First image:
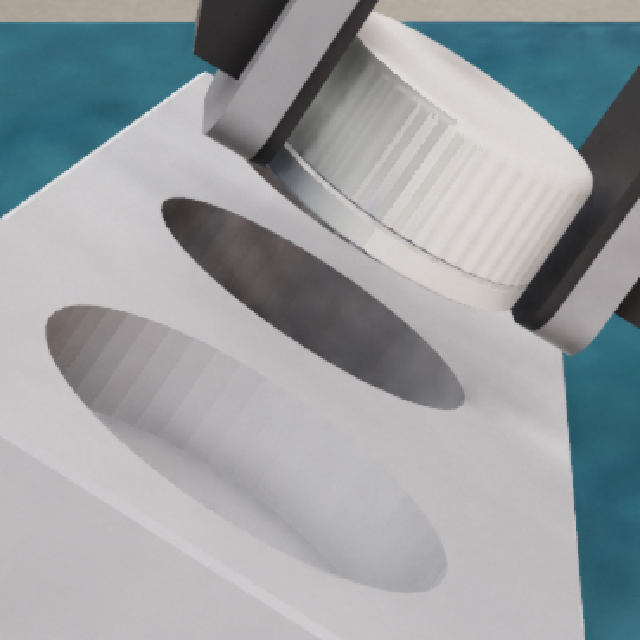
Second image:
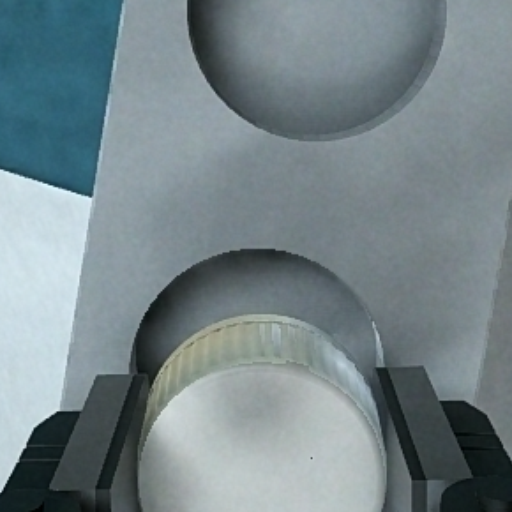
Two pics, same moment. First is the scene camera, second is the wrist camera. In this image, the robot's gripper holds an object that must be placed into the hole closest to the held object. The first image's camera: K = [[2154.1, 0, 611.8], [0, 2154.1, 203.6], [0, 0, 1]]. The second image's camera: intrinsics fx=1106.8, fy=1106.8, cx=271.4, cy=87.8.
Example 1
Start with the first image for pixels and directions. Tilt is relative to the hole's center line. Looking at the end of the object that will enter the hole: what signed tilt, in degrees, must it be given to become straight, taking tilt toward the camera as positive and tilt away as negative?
4°
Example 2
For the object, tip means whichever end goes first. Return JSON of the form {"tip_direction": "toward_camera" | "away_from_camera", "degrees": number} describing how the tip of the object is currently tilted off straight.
{"tip_direction": "away_from_camera", "degrees": 4}
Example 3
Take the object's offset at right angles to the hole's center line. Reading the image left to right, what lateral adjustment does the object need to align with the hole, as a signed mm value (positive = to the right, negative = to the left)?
-1.1 mm
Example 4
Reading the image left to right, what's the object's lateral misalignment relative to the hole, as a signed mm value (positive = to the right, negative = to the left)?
+1.1 mm
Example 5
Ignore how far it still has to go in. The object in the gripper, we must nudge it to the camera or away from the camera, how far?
Away from the camera, 3.1 mm.
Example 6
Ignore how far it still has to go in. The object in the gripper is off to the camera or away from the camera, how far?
To the camera, 3.1 mm.
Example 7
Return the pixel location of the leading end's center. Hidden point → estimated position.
(385, 218)
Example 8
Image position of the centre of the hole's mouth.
(315, 301)
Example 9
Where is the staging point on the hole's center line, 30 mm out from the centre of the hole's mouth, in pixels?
(473, 72)
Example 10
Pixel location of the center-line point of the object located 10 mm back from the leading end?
(438, 142)
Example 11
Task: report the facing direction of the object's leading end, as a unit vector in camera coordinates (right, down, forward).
[-0.57, 0.80, 0.18]
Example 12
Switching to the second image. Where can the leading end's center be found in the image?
(261, 425)
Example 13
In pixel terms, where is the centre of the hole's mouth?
(257, 374)
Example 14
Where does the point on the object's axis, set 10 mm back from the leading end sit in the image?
(261, 458)
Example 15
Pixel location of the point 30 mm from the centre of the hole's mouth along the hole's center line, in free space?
(259, 452)
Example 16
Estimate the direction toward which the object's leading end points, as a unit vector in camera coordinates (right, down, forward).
[-0.02, -0.13, 0.99]
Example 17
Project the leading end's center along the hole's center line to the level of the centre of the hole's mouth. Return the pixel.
(260, 395)
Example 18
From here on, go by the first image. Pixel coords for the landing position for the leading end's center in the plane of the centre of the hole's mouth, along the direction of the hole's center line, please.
(320, 312)
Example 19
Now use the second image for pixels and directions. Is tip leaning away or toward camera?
toward
